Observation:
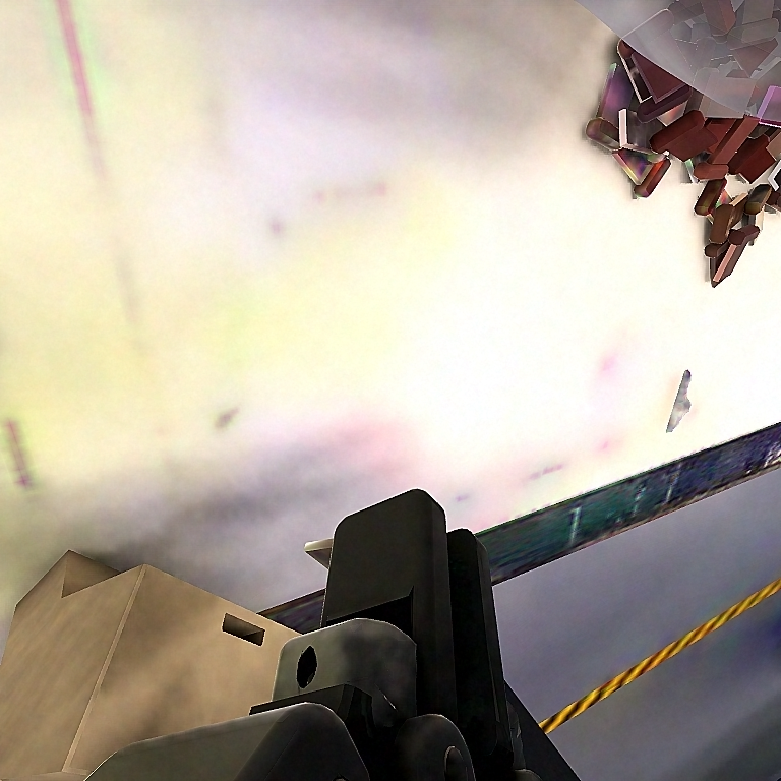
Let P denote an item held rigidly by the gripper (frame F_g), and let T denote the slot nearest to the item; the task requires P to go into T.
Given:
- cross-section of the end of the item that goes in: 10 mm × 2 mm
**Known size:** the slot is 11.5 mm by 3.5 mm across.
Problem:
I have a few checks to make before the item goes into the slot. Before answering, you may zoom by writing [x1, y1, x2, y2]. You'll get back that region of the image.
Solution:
[180, 480, 360, 660]
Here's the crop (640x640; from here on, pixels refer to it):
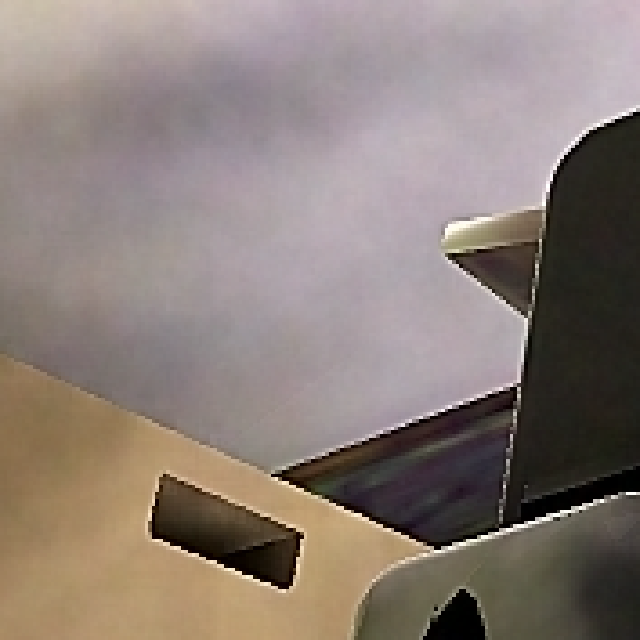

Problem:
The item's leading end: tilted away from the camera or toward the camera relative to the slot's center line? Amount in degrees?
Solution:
away, 3 degrees

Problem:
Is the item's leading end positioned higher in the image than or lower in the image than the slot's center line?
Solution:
higher

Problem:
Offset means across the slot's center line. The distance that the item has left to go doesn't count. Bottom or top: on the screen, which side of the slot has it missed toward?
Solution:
top

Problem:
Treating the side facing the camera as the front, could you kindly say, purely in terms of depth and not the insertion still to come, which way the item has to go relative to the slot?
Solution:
Toward the front

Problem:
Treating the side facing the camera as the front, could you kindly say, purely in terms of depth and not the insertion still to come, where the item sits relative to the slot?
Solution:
Behind it

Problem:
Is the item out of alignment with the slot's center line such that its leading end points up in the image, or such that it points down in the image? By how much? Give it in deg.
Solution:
up, 8 degrees

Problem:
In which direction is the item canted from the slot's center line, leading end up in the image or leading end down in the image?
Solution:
up

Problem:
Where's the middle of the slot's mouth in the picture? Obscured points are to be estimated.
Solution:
(228, 533)

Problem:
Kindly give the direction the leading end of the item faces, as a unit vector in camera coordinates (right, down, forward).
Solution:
[-0.82, 0.28, 0.50]

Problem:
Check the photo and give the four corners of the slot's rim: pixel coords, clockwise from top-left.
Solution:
(162, 472), (303, 533), (291, 592), (146, 534)

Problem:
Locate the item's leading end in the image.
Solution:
(493, 277)

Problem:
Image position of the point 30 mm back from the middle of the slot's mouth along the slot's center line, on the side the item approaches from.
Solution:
(615, 424)

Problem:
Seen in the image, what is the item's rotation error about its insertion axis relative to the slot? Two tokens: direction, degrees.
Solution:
clockwise 5

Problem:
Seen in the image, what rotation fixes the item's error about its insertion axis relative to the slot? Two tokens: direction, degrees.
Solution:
anticlockwise 5

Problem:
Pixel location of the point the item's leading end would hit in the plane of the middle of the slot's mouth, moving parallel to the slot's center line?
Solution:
(308, 340)
